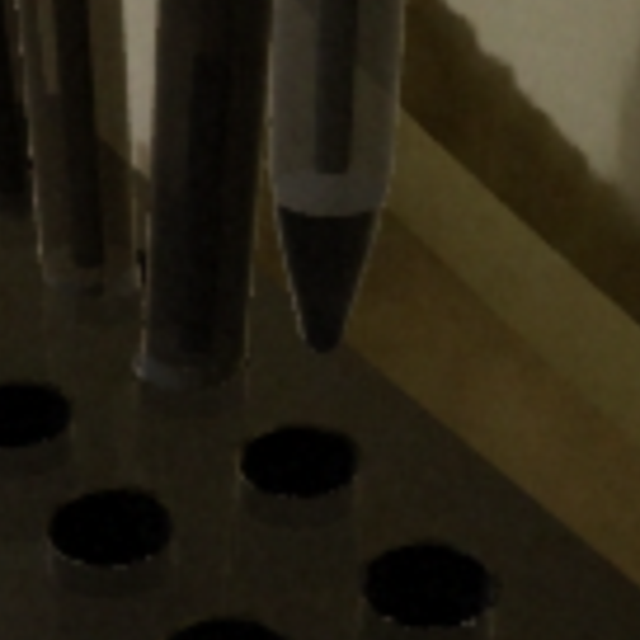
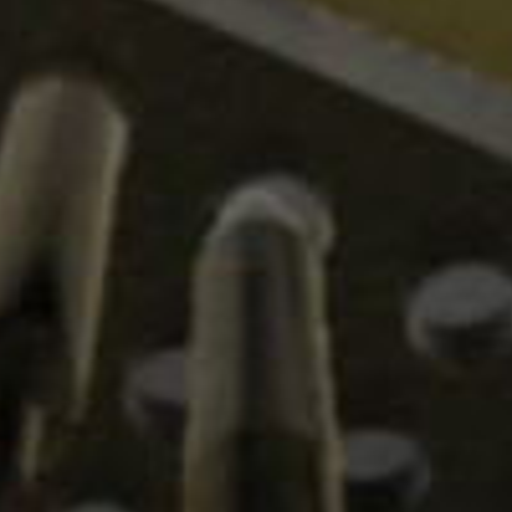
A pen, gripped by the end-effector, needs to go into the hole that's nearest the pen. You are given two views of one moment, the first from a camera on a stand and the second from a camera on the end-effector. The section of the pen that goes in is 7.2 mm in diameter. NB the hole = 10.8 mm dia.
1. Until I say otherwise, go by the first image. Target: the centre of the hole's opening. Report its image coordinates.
[298, 460]
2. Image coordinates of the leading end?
[322, 347]
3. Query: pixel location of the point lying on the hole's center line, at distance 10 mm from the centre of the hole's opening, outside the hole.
[302, 365]
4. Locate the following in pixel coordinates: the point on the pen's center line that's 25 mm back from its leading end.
[335, 75]
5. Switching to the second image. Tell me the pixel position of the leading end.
[255, 205]
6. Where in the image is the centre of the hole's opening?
[271, 232]
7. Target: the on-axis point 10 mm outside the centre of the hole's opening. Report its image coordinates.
[274, 275]
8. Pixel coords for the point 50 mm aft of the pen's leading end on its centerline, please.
[262, 460]
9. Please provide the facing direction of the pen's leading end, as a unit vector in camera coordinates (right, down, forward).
[0.07, -0.49, 0.87]
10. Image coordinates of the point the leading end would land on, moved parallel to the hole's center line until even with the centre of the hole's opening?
[253, 171]
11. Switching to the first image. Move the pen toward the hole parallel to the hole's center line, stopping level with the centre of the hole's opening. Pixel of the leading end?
[318, 423]
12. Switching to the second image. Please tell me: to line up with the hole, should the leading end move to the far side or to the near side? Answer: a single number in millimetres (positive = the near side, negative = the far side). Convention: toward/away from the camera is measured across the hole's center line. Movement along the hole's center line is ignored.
-6.1
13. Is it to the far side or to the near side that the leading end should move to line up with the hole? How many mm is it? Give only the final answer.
Far side, 6.1 mm
